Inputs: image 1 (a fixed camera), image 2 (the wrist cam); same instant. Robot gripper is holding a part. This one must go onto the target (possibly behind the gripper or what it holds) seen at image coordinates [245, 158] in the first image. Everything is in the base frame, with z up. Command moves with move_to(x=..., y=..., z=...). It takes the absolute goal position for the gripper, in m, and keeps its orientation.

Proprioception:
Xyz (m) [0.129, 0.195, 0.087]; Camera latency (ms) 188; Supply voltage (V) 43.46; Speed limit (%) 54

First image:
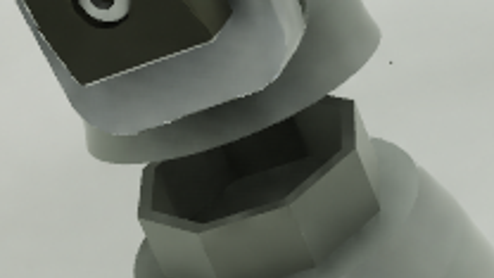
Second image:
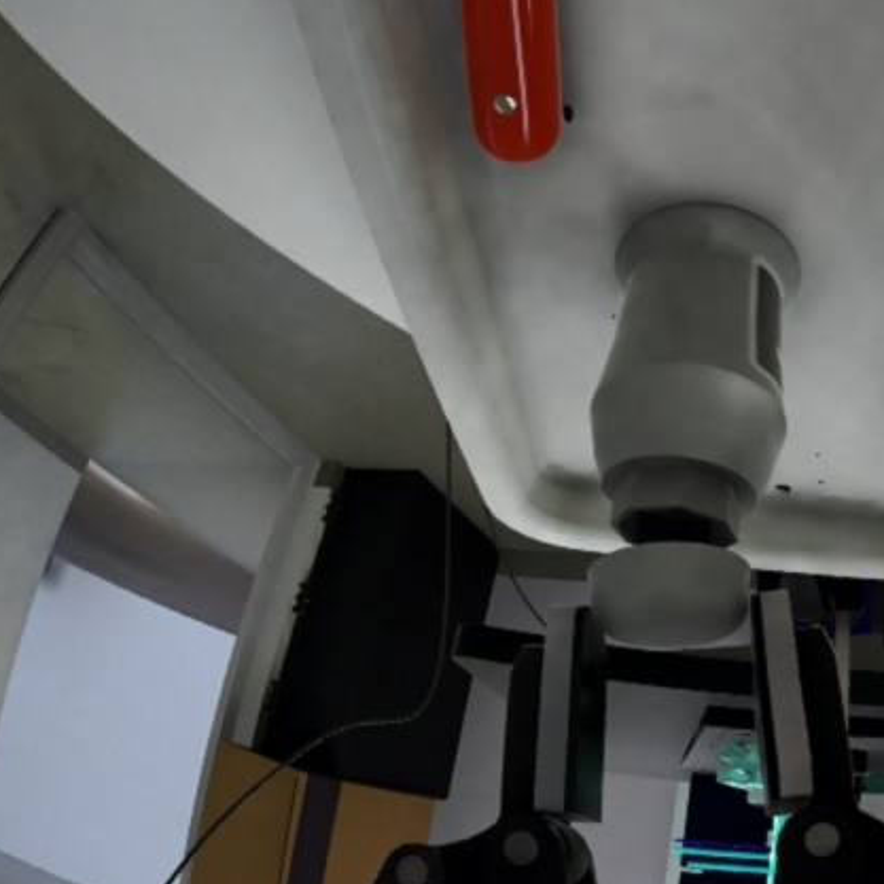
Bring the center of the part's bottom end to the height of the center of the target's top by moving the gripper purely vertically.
move_to(x=0.129, y=0.195, z=0.079)
